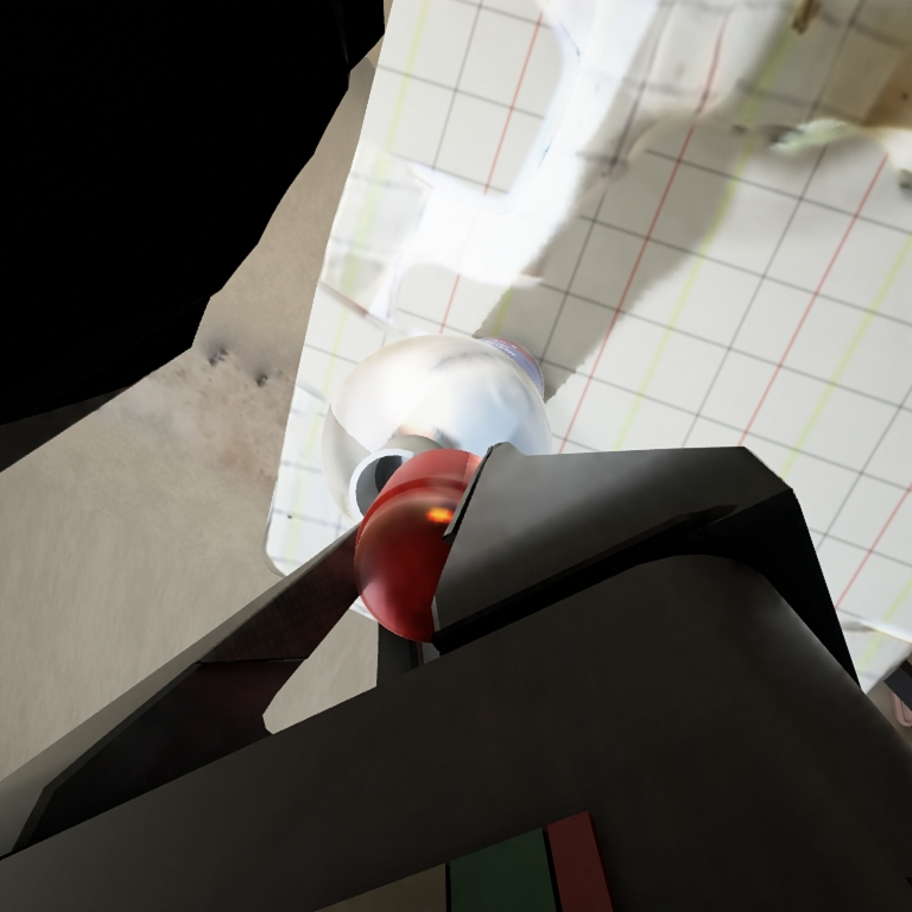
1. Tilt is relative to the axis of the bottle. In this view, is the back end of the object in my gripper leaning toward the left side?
No
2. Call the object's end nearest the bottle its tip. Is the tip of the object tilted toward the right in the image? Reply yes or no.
no
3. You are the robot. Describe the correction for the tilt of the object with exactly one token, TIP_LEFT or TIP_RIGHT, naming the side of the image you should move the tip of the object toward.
TIP_RIGHT
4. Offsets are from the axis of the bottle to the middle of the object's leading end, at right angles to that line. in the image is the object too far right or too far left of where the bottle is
too far right
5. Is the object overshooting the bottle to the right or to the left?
right
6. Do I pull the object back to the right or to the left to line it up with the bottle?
left
